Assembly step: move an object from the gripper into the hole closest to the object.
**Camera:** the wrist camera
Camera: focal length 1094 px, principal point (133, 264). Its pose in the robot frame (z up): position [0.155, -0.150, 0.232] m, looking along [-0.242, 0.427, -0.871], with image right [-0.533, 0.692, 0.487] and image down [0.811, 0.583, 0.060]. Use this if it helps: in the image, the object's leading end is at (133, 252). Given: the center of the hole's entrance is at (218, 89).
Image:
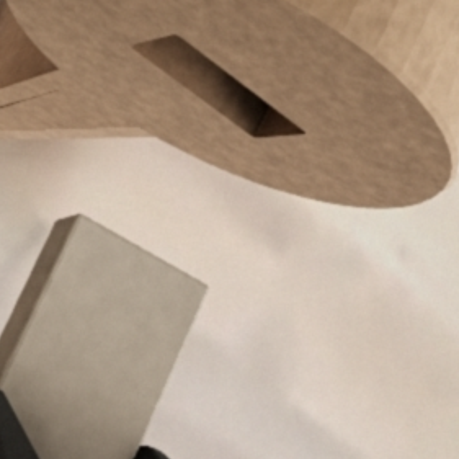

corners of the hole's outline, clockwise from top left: (128, 45), (176, 33), (307, 134), (254, 137)
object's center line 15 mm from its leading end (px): (79, 370)
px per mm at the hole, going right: 8.5
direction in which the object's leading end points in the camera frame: [0.40, -0.89, 0.23]
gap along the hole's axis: 22.0 mm
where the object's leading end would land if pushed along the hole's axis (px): (214, 89)
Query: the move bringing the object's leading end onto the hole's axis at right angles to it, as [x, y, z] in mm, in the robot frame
[0.0, 0.2, 0.5]
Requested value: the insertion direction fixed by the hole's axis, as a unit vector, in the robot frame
[-0.99, -0.13, 0.00]
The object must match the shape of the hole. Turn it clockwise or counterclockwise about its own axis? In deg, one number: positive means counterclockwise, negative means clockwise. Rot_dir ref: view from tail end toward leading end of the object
-8.1
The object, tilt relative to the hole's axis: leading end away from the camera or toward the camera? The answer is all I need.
away
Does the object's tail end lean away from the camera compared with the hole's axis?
no
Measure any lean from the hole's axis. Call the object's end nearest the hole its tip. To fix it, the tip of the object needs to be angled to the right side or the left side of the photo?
It needs to be angled to the right side.
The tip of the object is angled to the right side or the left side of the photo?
It is angled to the left side.
